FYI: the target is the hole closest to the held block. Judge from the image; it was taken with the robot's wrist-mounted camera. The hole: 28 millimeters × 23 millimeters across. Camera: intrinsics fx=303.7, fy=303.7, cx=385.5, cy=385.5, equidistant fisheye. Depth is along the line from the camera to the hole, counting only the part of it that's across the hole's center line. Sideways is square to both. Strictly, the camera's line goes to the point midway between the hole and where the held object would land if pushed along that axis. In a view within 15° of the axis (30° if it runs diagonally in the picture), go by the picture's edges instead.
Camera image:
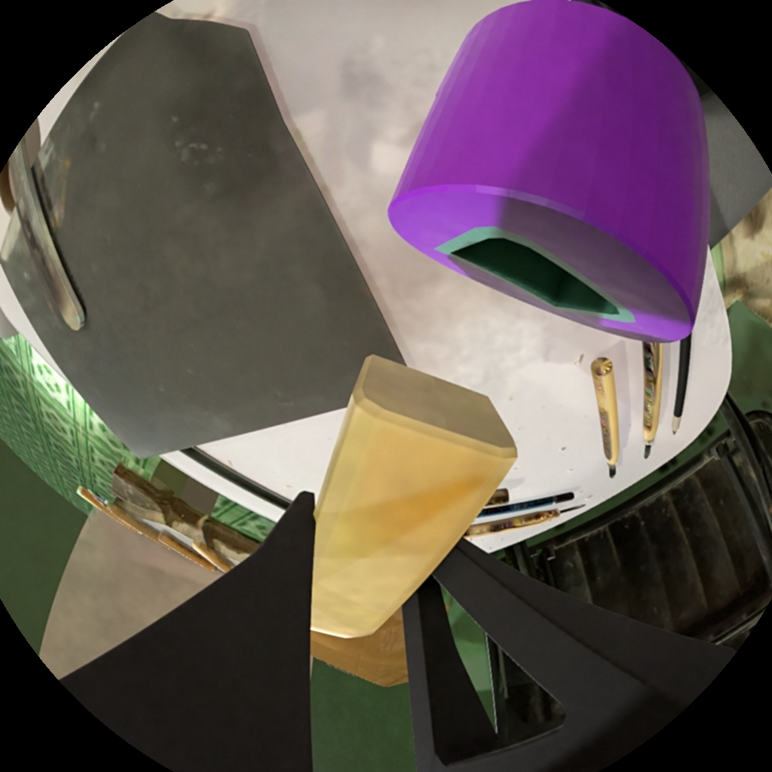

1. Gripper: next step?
Swing the held block's rear end 3° right and 7° closer to the camera, pivoting on its leading end. Turn it 7° clockwise, as seen from its rear end. Move the held block 8 mm right and 7 mm farther from the camera. Then slide it straight in.
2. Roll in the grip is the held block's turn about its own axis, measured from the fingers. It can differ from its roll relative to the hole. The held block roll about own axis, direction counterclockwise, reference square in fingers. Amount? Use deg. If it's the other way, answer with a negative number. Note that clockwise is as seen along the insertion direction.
9
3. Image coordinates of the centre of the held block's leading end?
(439, 399)
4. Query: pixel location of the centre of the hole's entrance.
(537, 279)
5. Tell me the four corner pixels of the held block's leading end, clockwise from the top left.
(367, 352), (492, 397), (529, 459), (348, 400)
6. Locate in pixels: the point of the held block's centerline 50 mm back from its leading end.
(354, 565)
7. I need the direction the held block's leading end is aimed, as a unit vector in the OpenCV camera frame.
[0.33, -0.87, -0.37]
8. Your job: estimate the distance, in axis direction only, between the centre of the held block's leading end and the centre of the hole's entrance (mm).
26 mm
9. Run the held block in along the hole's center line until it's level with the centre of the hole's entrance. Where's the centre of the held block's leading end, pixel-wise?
(494, 251)
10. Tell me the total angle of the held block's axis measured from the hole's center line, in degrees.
8°
